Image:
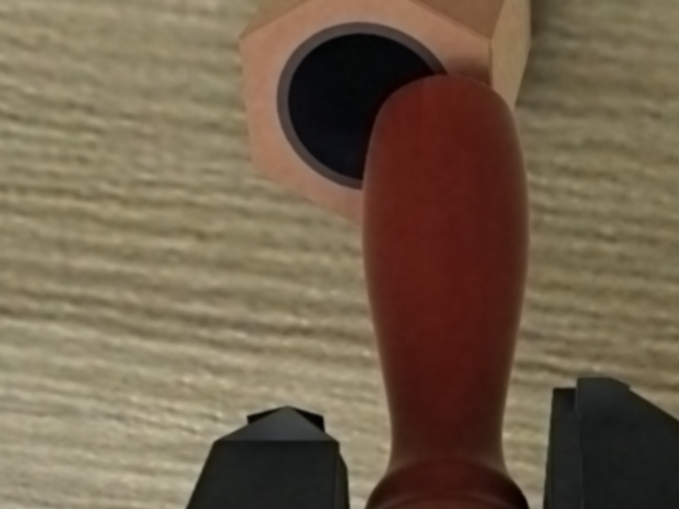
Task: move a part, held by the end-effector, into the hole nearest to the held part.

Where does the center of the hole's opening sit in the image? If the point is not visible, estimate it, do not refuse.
(366, 108)
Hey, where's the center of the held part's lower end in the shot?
(445, 128)
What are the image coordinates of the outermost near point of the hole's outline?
(393, 39)
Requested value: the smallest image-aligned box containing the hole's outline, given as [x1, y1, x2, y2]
[288, 33, 446, 180]
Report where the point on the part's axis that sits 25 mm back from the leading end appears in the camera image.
(445, 275)
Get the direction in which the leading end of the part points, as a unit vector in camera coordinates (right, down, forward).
[0.04, -0.66, 0.75]
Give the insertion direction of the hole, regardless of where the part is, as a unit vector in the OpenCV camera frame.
[0.20, -0.46, 0.86]
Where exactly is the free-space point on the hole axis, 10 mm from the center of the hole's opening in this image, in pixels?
(350, 144)
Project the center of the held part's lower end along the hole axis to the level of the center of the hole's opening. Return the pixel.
(449, 115)
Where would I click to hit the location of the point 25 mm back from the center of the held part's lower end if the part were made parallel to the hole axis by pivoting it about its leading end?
(409, 229)
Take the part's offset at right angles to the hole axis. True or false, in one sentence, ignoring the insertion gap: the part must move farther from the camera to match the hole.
True, it must move farther from the camera.
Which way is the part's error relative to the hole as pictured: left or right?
Right
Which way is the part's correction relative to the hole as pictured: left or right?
Left
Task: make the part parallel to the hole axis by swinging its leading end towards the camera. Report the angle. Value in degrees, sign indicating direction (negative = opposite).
-10
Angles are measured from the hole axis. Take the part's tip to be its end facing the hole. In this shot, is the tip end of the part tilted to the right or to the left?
It's tilted to the left.
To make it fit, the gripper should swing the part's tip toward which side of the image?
Right
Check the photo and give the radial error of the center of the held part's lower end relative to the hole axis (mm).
10.2
